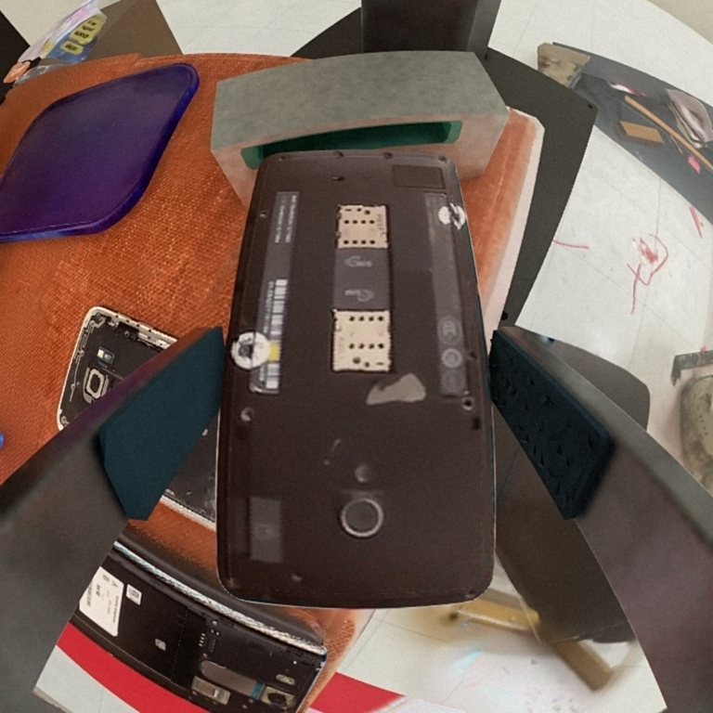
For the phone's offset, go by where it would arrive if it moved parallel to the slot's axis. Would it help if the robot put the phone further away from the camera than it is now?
No

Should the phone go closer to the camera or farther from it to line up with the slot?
Closer

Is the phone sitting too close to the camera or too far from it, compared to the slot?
Too far

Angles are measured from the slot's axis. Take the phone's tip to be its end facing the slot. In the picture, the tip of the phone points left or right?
right

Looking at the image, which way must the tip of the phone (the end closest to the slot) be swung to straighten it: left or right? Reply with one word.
left

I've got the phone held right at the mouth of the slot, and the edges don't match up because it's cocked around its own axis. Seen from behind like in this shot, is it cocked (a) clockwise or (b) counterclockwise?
a

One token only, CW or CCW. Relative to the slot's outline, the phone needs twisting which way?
CCW

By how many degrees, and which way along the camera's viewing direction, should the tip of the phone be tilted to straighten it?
10° toward the camera

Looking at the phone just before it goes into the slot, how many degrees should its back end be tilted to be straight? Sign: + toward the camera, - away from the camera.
-10°

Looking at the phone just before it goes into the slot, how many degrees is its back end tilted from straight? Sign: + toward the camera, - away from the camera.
+10°
